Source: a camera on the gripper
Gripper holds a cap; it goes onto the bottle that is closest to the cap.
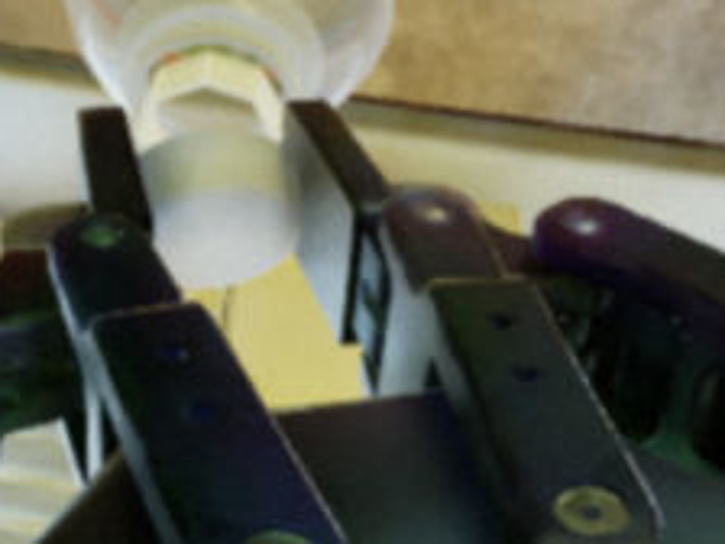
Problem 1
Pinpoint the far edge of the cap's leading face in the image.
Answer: [194, 237]
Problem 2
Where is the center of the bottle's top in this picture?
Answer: [208, 137]
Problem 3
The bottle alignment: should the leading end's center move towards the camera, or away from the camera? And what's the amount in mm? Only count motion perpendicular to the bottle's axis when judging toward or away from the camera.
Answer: towards, 3.5 mm
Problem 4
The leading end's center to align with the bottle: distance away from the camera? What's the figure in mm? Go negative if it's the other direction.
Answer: -3.5
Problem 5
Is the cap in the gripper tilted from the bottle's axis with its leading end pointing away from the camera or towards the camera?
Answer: towards
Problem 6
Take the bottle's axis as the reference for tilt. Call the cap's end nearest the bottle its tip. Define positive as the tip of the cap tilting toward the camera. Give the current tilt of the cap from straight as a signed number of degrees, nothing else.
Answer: 11
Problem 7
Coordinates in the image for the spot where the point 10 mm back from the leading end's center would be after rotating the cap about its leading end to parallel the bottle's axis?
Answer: [199, 231]
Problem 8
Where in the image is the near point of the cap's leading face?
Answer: [218, 127]
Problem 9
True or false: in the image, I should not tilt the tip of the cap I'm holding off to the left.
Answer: True
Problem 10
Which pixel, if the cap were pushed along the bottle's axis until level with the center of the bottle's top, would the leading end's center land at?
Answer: [210, 155]
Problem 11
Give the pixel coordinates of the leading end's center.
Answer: [205, 185]
